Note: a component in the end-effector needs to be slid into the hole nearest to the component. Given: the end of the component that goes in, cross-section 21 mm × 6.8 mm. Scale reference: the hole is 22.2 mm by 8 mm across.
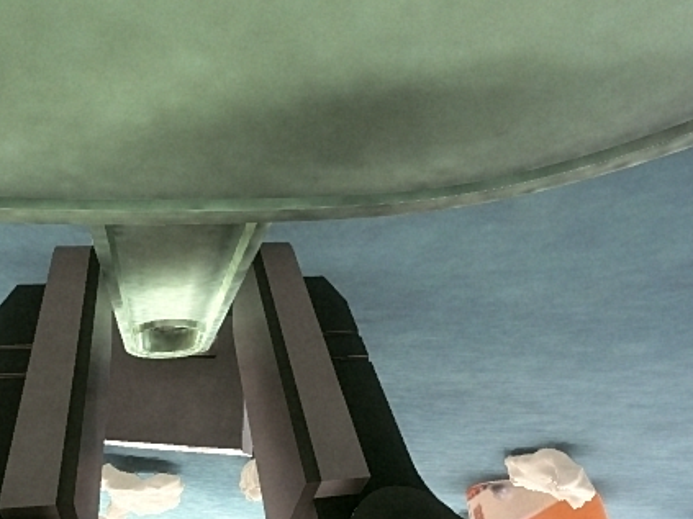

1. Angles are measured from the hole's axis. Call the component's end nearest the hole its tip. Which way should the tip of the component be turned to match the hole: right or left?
Right
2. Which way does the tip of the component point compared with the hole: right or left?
Left
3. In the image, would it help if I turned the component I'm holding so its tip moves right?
Yes
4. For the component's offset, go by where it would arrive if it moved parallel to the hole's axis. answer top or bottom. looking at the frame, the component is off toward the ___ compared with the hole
bottom
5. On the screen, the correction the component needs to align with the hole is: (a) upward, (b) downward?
(a) upward
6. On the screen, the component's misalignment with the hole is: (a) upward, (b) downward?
(b) downward
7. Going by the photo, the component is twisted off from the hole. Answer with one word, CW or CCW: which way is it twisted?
CCW
